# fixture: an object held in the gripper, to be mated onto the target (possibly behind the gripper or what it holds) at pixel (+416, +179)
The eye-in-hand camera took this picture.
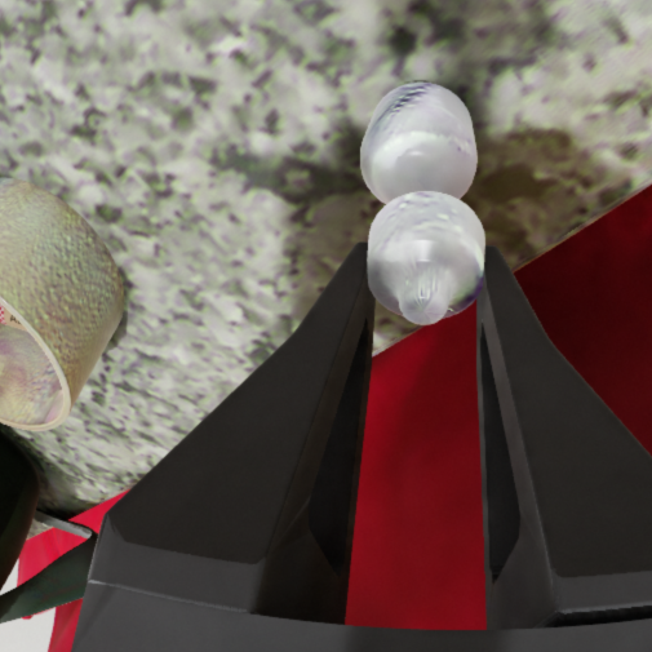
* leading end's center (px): (427, 236)
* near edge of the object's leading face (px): (431, 188)
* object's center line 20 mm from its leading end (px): (423, 307)
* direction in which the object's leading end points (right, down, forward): [0.03, -0.58, 0.81]
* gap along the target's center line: 26.8 mm
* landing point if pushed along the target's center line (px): (431, 171)
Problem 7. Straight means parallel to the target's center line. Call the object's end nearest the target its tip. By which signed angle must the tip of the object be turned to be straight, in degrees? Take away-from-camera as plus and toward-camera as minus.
+3°
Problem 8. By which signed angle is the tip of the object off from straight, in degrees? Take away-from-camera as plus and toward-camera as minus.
-3°
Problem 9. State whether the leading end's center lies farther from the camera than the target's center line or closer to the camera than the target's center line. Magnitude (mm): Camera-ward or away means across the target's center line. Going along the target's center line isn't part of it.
closer, 2.4 mm
